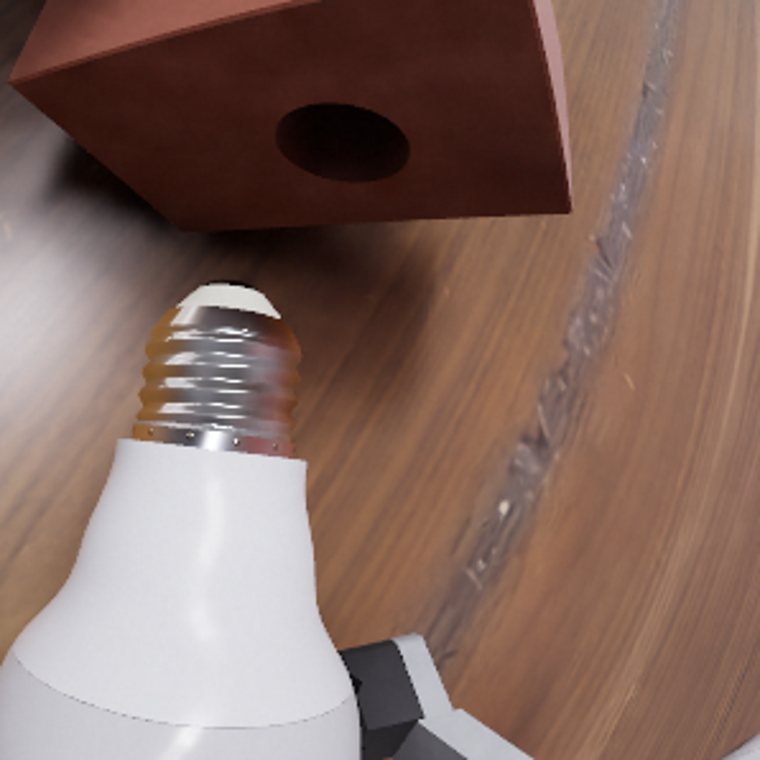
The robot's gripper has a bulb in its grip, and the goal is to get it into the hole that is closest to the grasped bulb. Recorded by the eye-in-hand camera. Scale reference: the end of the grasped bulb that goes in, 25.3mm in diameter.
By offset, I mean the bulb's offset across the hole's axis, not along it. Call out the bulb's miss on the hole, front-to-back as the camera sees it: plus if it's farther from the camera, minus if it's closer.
-4 mm
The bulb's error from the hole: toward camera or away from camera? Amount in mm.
Toward camera, 4 mm.
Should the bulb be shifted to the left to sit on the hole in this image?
No
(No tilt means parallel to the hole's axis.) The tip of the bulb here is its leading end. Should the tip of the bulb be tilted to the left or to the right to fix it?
The tip should be tilted to the right.
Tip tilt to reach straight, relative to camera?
5° away from the camera.
